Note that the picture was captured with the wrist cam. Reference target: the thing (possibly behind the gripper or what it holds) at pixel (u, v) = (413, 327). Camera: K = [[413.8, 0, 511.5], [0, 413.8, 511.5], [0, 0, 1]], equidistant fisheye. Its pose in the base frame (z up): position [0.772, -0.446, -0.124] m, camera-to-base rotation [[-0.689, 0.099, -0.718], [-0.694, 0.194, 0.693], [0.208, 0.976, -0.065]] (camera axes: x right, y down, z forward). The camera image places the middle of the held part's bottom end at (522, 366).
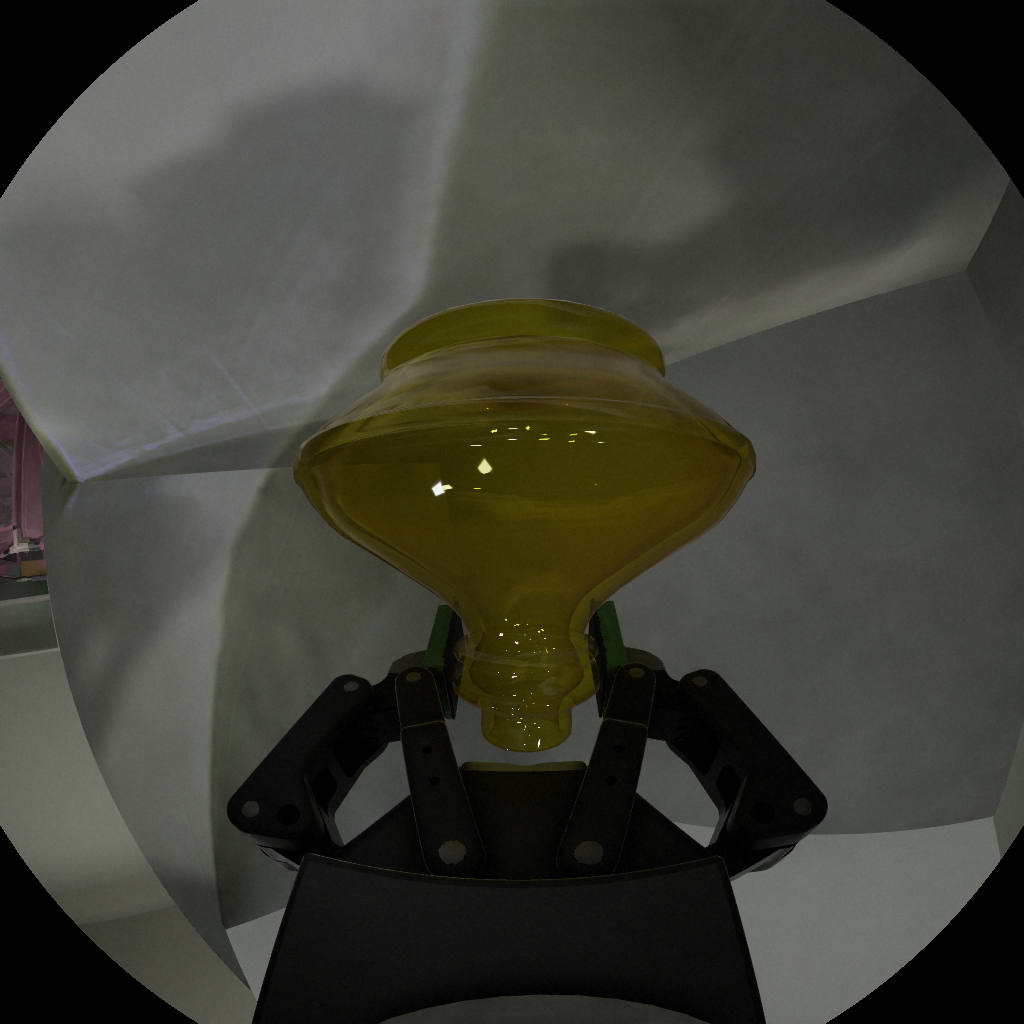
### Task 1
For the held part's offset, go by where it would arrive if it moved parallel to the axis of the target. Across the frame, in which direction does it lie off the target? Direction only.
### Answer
right

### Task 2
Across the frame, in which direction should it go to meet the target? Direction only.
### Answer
left

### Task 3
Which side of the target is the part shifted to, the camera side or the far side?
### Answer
The far side, 13.8 mm.

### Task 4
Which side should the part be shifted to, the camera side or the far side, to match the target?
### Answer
The camera side, 13.8 mm.

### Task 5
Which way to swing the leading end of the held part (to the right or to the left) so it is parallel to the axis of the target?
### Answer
Left

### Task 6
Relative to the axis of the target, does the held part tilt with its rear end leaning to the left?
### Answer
Yes

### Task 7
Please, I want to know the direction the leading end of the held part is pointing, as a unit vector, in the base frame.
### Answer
[-0.12, -0.16, -0.98]

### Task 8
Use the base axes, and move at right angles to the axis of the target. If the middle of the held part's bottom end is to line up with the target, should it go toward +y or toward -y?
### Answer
+y

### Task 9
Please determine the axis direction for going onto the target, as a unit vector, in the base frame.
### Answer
[0.00, 0.00, -1.00]

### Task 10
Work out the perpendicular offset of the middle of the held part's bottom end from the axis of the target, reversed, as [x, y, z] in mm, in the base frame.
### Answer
[33.7, 14.1, 0.0]

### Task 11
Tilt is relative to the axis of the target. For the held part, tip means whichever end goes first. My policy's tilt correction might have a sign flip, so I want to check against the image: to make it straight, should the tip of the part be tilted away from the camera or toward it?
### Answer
The tip should be tilted away from the camera.

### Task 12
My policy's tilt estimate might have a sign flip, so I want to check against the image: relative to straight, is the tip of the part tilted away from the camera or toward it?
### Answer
The tip is tilted toward the camera.

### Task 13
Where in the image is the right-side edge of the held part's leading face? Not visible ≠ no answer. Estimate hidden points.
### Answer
(653, 371)

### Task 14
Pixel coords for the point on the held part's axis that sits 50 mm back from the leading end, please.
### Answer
(525, 508)

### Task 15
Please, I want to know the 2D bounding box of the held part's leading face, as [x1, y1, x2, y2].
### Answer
[382, 294, 660, 406]

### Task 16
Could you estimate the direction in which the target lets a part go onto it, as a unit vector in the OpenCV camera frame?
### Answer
[-0.21, -0.98, 0.06]

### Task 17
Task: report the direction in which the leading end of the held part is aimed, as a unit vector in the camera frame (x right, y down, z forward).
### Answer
[-0.01, -1.00, 0.04]

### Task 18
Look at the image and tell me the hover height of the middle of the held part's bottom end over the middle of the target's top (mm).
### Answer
17.2 mm

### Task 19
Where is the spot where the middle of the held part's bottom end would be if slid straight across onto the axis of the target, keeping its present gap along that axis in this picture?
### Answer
(420, 371)

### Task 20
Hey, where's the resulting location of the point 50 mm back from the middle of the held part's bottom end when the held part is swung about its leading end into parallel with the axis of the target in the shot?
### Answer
(554, 504)

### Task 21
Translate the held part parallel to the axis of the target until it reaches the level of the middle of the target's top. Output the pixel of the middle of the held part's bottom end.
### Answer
(512, 326)
